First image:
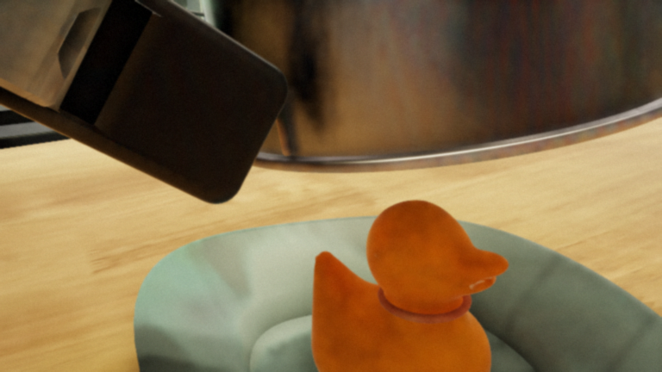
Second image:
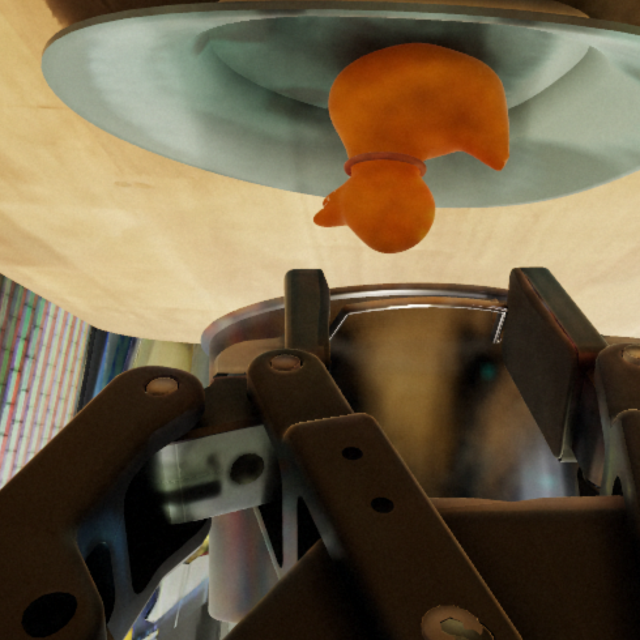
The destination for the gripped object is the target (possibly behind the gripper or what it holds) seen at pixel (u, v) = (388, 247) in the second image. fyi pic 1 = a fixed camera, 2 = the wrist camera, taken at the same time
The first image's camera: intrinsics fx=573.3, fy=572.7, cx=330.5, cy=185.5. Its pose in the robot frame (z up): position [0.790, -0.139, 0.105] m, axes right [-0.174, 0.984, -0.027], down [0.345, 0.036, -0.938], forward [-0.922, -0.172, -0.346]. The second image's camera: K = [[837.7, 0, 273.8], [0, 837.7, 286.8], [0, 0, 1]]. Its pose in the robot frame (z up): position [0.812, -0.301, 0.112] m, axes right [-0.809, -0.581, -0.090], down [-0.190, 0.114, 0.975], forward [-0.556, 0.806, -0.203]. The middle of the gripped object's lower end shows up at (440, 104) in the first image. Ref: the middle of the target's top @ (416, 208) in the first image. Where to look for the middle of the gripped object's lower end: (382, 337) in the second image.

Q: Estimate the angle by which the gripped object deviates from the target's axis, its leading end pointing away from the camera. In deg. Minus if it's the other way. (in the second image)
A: 5.5
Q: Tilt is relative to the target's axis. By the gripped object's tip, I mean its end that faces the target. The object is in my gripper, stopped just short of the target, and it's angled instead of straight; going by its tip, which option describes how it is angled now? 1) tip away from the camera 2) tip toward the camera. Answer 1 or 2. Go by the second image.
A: 1
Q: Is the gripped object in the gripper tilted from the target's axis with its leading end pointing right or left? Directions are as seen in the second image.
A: Left
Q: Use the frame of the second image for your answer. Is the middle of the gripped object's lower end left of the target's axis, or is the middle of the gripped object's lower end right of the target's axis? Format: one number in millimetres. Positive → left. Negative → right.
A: 0.0
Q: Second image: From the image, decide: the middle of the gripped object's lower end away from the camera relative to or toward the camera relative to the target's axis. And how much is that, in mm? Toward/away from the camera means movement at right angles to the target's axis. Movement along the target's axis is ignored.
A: Away, 6.2 mm
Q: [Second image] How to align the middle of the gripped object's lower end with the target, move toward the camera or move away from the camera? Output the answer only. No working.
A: Toward
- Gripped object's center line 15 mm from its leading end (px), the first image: (432, 35)
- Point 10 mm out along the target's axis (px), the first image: (417, 166)
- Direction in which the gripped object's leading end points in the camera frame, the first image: [0.17, 0.94, 0.30]
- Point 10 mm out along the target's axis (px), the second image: (385, 284)
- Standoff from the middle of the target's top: 23.0 mm
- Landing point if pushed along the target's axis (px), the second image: (387, 253)
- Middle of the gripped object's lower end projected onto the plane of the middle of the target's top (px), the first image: (436, 202)
